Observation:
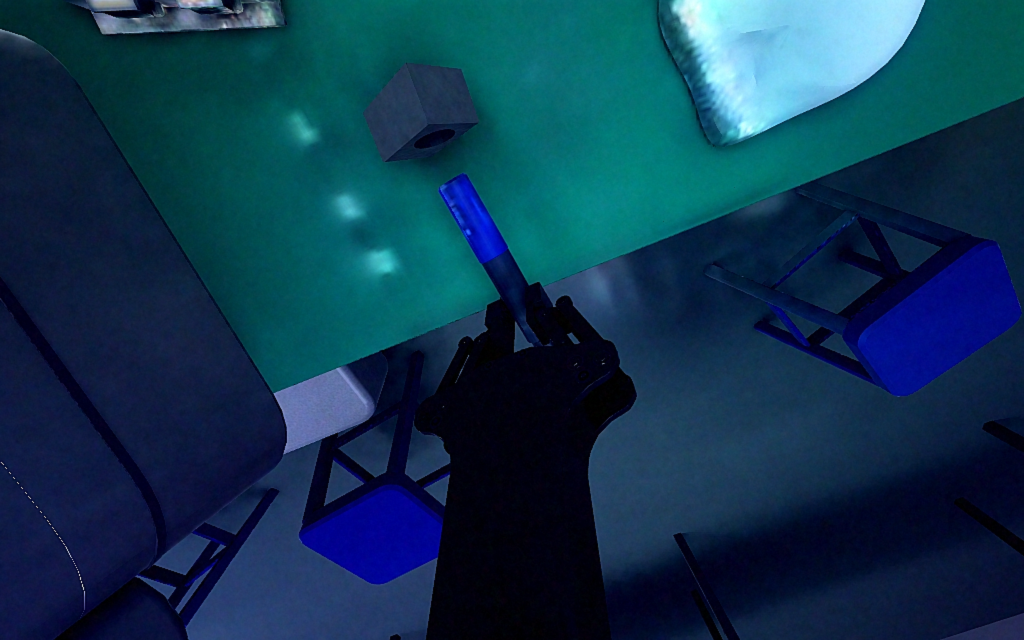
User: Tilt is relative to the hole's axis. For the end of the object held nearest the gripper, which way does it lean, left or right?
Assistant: right

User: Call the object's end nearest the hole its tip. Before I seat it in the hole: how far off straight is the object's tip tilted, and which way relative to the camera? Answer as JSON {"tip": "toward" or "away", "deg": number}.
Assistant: {"tip": "toward", "deg": 6}

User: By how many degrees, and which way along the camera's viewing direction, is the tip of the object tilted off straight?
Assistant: 6° toward the camera

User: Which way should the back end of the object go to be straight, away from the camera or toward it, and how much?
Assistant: Toward the camera, 6 degrees.
